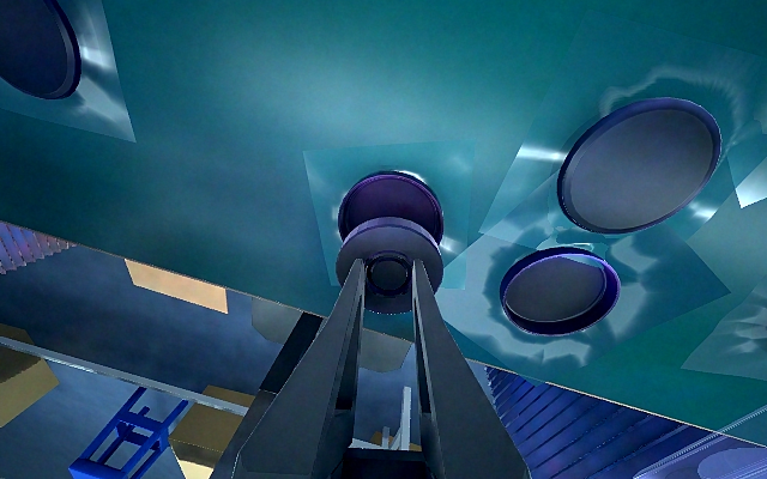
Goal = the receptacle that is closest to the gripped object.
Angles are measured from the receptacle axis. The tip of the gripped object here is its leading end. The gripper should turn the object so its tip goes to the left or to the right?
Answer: So the tip goes to the right.

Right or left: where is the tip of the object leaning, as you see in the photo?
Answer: left

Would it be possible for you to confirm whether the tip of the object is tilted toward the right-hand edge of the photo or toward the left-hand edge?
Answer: It is tilted toward the left-hand edge.

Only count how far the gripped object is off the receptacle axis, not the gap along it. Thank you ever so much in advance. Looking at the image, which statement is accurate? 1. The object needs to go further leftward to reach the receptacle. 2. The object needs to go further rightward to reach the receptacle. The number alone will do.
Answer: 1

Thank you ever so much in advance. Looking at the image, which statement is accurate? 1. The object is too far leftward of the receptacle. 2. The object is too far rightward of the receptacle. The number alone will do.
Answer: 2

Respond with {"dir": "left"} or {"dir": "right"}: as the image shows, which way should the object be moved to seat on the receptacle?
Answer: {"dir": "left"}

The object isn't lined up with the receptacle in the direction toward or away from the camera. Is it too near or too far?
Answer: Too far

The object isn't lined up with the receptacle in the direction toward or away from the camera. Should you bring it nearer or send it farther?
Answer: Nearer

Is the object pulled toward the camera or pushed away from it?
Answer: pushed
